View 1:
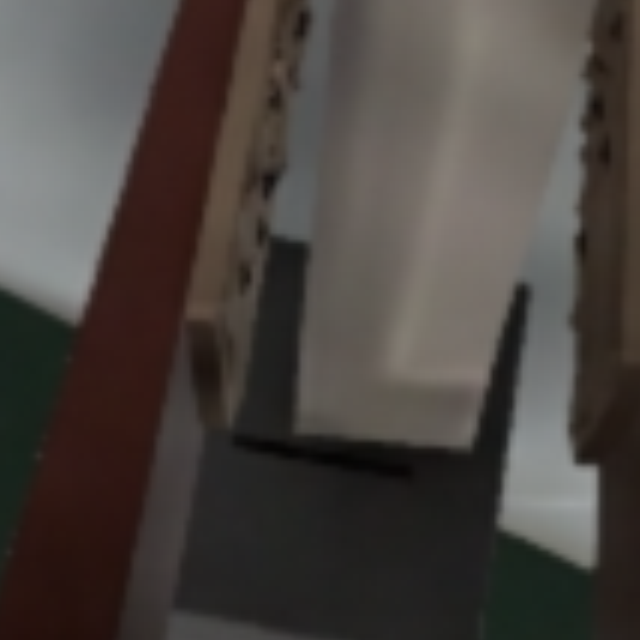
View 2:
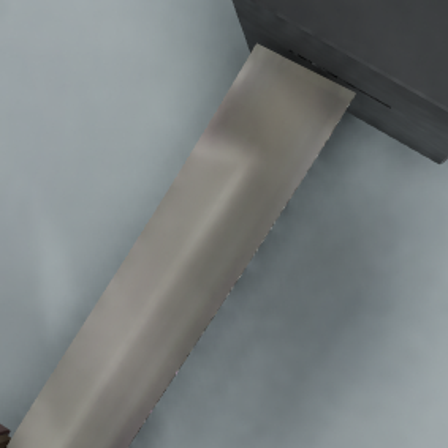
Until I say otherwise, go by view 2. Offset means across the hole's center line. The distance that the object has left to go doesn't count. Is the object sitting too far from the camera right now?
Yes
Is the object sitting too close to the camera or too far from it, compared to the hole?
Too far
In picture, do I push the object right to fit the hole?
Yes
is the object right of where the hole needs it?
no
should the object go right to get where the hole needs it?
yes
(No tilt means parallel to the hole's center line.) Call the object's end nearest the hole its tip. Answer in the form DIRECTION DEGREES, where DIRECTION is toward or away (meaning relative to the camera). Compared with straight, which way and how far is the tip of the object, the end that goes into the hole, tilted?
toward 2
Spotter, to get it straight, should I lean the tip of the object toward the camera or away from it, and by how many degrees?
Away from the camera, 2°
